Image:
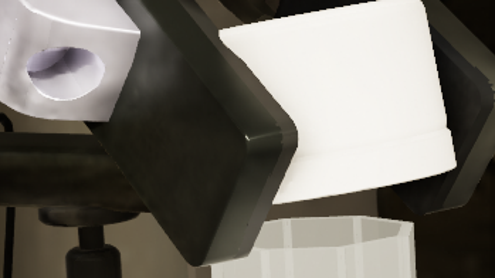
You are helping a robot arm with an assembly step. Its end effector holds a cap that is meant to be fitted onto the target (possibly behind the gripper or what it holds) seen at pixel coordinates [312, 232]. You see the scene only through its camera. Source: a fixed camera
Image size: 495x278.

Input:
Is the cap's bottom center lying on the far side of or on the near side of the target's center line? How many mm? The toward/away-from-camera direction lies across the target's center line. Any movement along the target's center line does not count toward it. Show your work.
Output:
Bottom at [329, 189], target at [312, 232]
Gap along the axis ≈ 5.6 mm
Pushed straight on, it lands at [331, 234]
Its miss has a component of 3.4 px to the near side
Scale that way ≈ 1.37 px/mm
Offset = 3.4 / 1.37 = 2.5 mm
Final answer: near side, 2.5 mm
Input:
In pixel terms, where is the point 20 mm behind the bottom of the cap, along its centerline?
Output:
[302, 29]
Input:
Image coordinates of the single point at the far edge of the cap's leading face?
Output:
[329, 183]
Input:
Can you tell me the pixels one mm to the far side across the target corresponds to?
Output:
1.4
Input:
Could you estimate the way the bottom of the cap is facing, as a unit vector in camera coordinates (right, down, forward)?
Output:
[0.17, 0.98, 0.04]
